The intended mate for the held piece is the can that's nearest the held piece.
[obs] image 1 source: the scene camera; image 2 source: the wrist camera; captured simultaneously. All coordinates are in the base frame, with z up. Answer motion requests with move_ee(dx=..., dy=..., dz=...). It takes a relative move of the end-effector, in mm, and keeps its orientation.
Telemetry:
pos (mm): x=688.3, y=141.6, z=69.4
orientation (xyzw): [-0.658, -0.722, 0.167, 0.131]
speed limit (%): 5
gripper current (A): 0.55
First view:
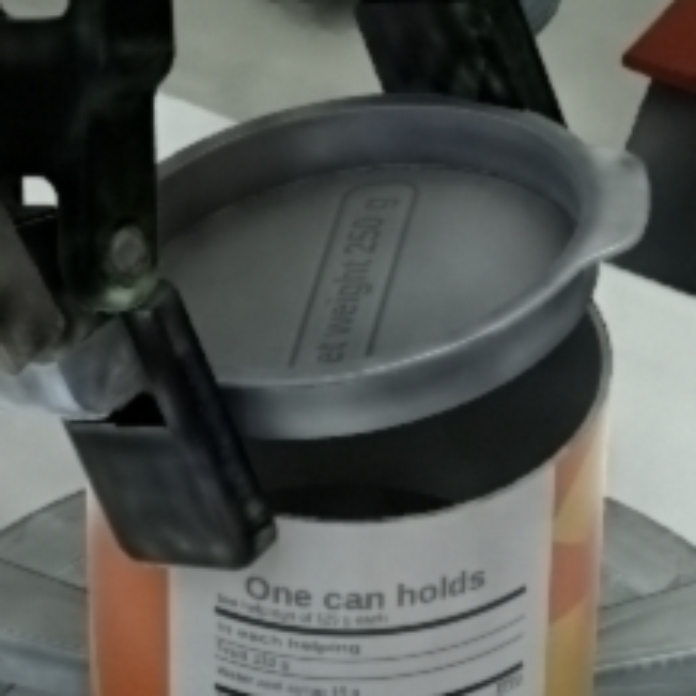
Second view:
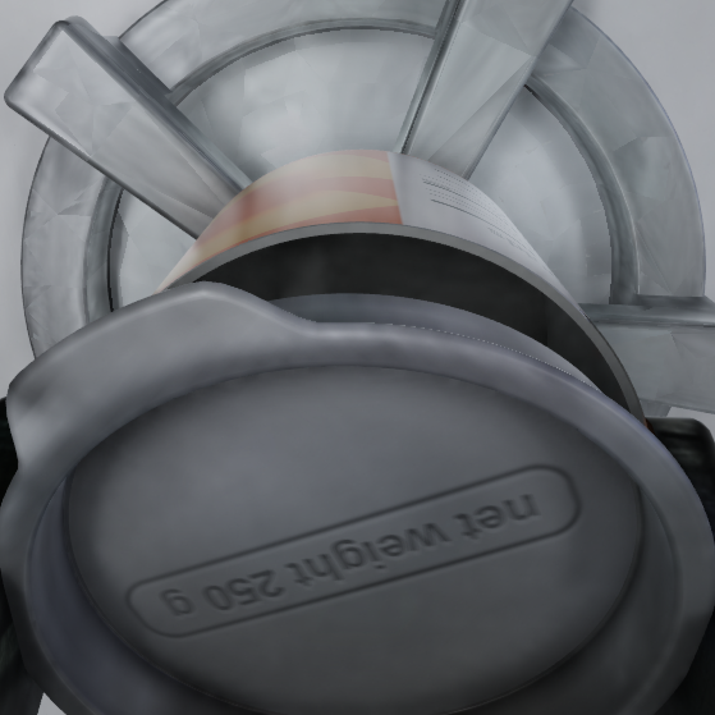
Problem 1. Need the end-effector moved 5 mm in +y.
move_ee(dx=0.0, dy=5.0, dz=0.0)
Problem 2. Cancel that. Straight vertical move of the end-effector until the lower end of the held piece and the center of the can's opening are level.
move_ee(dx=0.0, dy=0.0, dz=-8.1)
